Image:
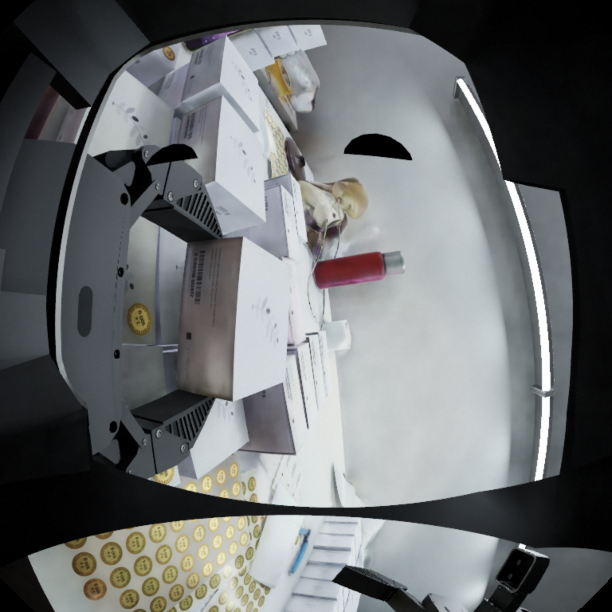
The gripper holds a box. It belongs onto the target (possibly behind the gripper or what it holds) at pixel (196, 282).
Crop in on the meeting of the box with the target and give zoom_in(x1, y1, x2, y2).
zoom_in(60, 160, 410, 510)
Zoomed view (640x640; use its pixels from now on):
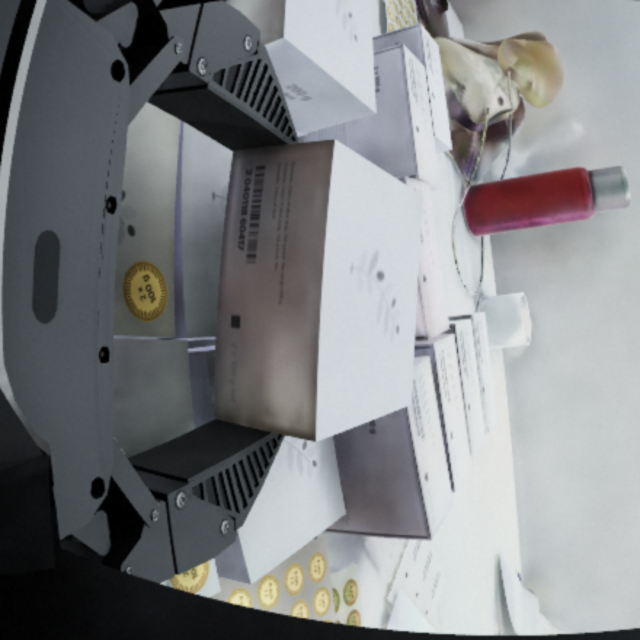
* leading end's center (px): [284, 290]
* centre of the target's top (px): [248, 223]
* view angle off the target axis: 52°
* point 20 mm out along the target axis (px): [282, 215]
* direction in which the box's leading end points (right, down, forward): [-0.95, -0.02, 0.30]
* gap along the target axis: 15.7 mm
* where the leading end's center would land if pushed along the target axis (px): [257, 294]

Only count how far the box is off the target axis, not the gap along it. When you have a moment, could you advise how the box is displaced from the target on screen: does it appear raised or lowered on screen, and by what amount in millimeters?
Lowered, 32.8 mm

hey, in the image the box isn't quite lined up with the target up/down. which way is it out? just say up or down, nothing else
down

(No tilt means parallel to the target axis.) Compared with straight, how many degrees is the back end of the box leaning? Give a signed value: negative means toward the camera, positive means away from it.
-2°

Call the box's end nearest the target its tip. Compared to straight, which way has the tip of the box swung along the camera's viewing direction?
Away from the camera

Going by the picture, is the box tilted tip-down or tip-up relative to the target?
tip-up

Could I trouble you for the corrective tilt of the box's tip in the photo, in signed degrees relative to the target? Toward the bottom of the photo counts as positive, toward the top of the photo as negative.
+9°
